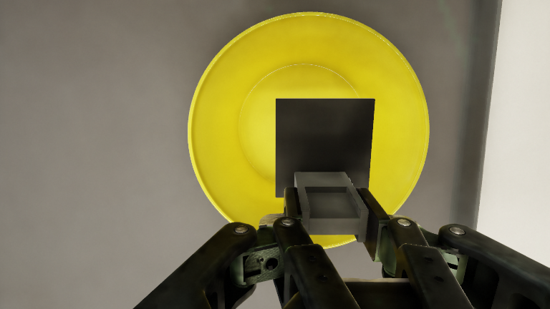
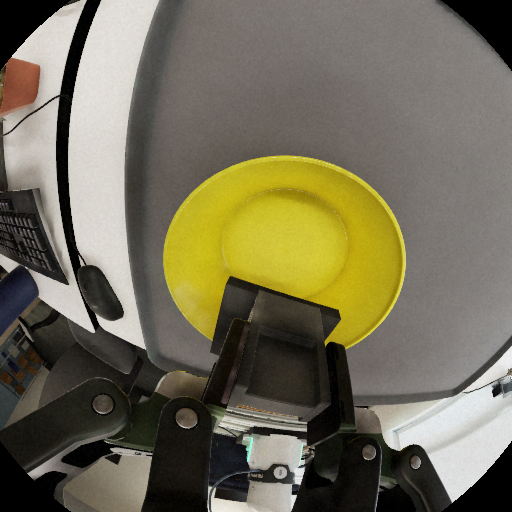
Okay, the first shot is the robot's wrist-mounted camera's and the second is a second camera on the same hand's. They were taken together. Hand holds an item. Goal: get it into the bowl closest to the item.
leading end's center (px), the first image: [322, 147]
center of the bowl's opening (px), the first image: [306, 141]
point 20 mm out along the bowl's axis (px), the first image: [308, 146]
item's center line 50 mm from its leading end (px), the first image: [338, 179]
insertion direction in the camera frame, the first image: [0.04, -0.22, 0.97]
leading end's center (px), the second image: [267, 334]
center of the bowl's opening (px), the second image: [283, 293]
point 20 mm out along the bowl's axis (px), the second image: [282, 313]
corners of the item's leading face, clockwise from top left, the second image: [230, 275], [339, 309], [294, 373], [210, 350]
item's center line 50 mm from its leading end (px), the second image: [254, 415]
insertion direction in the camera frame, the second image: [0.13, -0.51, 0.85]
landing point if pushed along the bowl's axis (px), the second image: [272, 293]
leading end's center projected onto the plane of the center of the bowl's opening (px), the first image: [316, 137]
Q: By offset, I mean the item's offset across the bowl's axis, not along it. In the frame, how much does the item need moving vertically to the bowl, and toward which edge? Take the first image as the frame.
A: 3 mm, toward the bottom edge
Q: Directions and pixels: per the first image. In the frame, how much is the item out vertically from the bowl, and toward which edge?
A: 3 mm, toward the top edge
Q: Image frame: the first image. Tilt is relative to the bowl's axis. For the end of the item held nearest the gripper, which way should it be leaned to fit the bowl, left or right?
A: left
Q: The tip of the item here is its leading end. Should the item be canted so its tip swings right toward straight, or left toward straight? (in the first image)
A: Right
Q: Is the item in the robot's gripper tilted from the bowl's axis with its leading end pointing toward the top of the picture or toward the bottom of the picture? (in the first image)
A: up
